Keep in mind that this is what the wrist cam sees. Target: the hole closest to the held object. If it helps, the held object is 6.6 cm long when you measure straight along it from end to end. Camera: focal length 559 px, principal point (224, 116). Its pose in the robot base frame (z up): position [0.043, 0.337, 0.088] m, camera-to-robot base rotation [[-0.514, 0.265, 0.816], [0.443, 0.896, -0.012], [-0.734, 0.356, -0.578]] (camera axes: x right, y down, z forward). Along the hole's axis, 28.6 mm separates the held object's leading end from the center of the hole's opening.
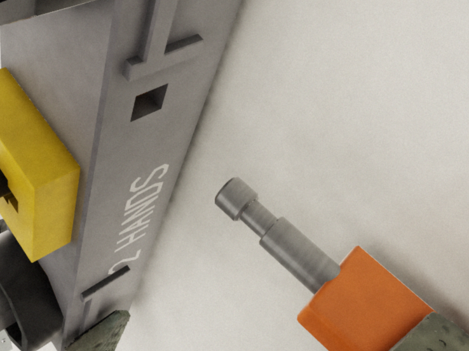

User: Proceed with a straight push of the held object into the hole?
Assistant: No. Swing the held object's back end 7 degrees left and 4 degrees to the near side, pivoting on its leading end. Then push it straight in.
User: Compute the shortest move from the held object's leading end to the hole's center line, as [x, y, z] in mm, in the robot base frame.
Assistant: [0.3, 0.2, 0.0]
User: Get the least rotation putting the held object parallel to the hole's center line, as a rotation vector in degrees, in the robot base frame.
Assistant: [7, 3, 0]
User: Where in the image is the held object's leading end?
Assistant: (225, 188)
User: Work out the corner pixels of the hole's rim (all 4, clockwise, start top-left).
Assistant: (135, 96), (168, 82), (161, 108), (130, 122)
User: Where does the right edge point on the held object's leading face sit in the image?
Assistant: (237, 175)
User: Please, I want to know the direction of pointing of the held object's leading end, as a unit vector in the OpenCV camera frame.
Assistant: [-0.73, -0.62, 0.29]
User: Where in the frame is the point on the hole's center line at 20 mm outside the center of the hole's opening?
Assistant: (200, 161)
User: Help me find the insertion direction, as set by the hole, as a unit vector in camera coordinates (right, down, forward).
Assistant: [-0.64, -0.68, 0.37]
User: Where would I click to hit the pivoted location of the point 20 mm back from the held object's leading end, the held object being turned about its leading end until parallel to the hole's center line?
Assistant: (286, 258)
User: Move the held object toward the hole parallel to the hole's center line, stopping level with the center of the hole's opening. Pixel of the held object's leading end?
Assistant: (149, 101)
